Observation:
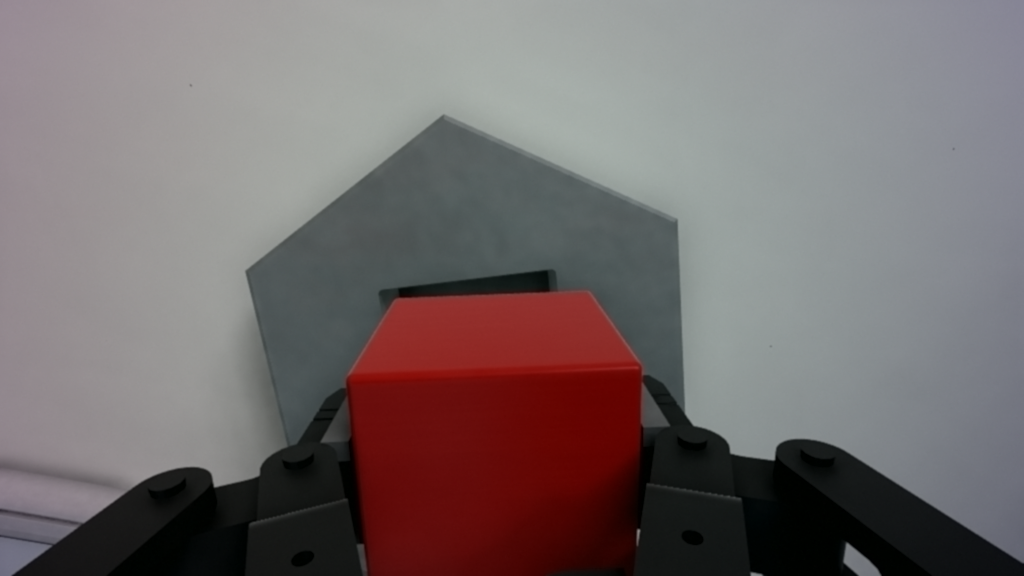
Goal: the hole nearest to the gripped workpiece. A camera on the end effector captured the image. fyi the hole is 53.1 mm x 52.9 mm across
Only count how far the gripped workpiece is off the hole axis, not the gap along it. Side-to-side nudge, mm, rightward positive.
-5.2 mm
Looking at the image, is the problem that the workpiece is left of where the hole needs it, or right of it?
It's right of it.
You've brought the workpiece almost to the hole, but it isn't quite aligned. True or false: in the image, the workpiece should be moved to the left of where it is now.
True
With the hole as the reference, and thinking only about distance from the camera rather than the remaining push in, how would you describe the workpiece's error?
Closer to the camera than the target
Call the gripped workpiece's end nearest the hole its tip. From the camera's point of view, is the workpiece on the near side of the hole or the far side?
The near side.
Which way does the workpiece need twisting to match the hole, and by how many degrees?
Counterclockwise, 5°
